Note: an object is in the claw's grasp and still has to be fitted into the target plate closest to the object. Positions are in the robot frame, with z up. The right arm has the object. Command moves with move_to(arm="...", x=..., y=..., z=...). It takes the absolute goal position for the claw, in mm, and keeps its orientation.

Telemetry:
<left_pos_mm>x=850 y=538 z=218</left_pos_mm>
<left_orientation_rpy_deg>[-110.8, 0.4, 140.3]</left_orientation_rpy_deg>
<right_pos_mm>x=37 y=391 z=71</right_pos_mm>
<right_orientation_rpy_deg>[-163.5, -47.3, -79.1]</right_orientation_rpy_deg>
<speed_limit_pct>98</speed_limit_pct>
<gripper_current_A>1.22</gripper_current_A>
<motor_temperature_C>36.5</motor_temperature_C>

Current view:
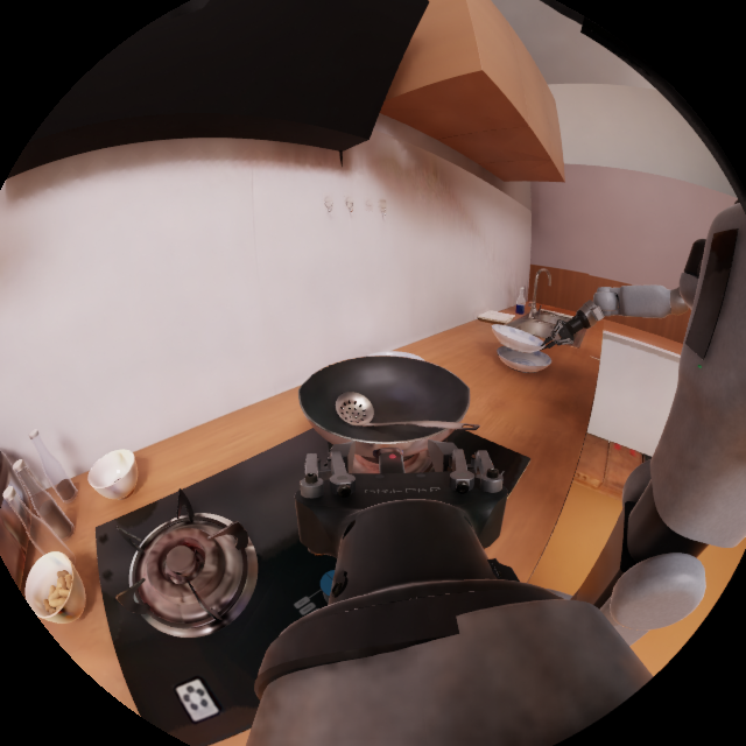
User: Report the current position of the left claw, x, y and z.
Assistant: x=850 y=538 z=218
